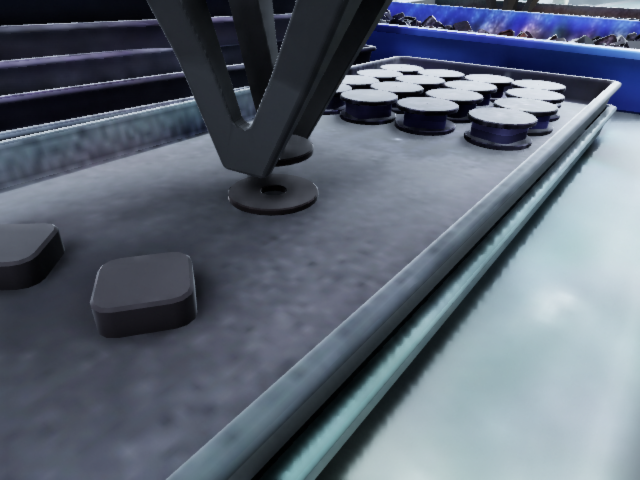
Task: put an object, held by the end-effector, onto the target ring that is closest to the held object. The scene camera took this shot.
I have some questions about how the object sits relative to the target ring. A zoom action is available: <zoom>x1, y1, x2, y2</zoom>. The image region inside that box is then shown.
<zoom>190, 90, 360, 260</zoom>
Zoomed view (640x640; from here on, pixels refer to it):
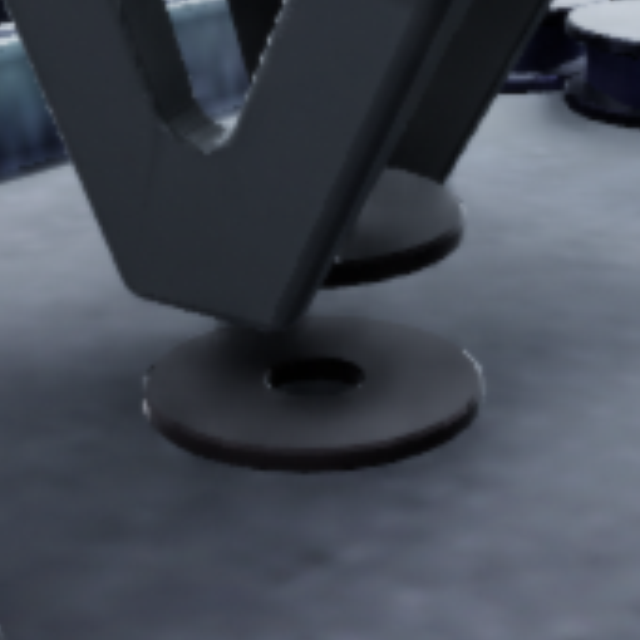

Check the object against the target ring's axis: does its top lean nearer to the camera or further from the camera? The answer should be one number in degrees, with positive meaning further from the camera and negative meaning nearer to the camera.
0

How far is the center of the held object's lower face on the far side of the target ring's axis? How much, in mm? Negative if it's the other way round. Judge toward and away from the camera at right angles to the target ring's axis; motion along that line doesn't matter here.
5

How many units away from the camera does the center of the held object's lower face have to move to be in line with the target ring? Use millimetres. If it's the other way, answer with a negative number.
-5
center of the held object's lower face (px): (295, 231)
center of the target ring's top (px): (313, 376)
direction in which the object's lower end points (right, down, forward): [-0.03, 0.87, 0.49]
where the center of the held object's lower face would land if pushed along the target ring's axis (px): (299, 352)
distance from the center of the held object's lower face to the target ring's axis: 5 mm
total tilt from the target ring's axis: 0°
